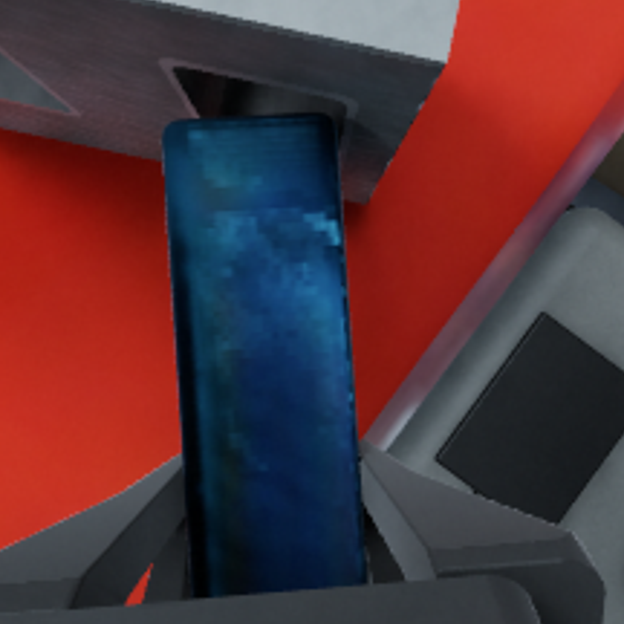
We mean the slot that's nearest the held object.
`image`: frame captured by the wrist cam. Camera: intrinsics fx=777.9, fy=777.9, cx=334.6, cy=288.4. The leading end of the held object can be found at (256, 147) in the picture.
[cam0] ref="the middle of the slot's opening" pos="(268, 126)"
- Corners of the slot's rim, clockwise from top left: (168, 63), (348, 102), (335, 168), (214, 143)
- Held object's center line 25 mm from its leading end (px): (263, 253)
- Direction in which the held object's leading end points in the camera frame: [-0.07, -1.00, 0.00]
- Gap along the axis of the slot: 6 mm
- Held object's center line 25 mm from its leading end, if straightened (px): (234, 251)
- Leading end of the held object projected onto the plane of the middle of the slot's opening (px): (261, 122)
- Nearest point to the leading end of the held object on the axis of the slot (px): (263, 150)
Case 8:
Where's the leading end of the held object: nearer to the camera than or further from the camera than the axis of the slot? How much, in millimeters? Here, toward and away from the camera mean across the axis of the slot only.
Unclear from this view: probably between 13 mm nearer and 1 mm further. A closer look or another angle would help.
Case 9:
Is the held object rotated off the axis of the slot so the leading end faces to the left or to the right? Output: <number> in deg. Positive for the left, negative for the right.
15
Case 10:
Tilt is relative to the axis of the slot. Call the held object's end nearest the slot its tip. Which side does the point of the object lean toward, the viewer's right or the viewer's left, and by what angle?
The viewer's left, 15°
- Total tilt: 16°
